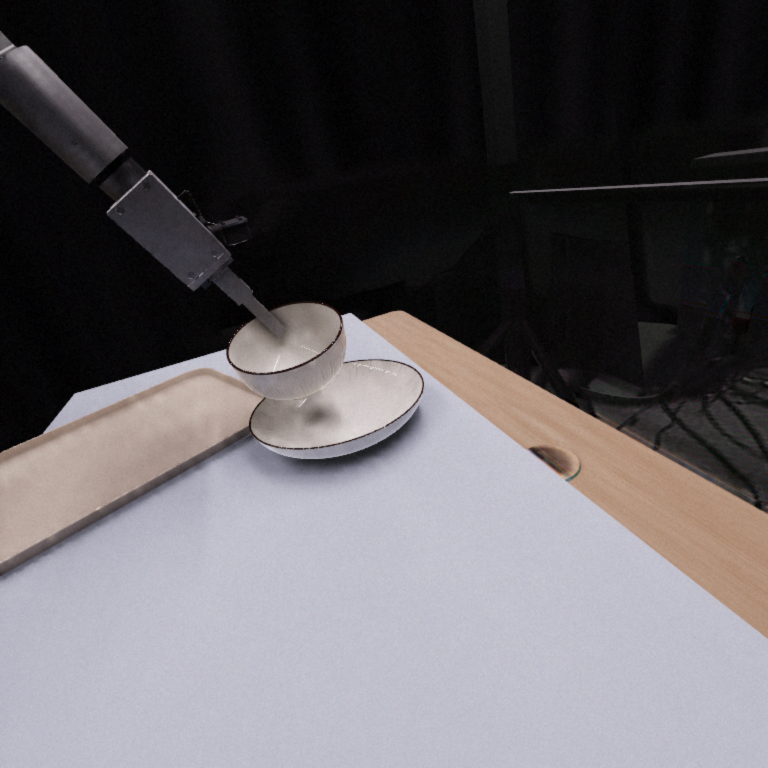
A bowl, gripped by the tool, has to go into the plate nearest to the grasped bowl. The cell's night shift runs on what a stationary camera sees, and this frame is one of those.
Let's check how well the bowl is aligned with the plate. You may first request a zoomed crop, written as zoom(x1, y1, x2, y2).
zoom(60, 140, 490, 570)
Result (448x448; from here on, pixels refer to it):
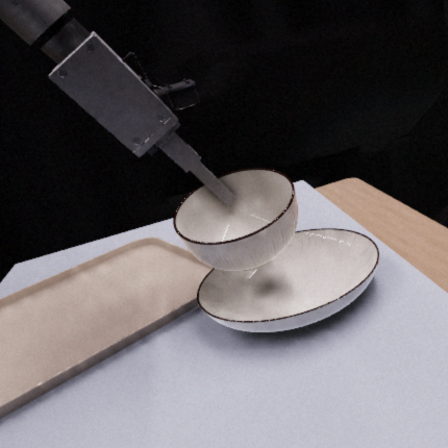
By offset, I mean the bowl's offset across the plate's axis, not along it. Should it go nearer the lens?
Yes
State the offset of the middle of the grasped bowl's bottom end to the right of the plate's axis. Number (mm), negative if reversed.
-28
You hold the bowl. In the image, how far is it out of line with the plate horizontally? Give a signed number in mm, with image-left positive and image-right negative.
+28 mm
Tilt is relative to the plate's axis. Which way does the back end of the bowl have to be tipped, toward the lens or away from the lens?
Away from the lens
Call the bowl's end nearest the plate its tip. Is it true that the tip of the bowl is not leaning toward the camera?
Yes
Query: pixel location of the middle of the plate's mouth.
(288, 267)
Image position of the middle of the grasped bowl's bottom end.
(254, 252)
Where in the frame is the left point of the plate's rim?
(198, 294)
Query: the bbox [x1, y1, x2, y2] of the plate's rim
[198, 228, 377, 320]
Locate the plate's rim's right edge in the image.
(372, 242)
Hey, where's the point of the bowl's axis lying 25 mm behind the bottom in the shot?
(247, 234)
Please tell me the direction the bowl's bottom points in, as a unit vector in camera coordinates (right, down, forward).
[0.18, 0.73, 0.66]
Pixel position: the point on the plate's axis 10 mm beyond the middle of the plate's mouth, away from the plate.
(285, 258)
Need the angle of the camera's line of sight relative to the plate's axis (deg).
65
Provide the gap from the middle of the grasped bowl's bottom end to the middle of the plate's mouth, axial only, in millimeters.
10
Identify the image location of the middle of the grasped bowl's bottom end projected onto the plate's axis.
(285, 258)
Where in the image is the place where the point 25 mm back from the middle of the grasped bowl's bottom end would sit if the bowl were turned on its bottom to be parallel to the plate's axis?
(247, 230)
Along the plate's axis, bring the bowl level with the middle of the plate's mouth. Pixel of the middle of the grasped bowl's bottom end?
(257, 261)
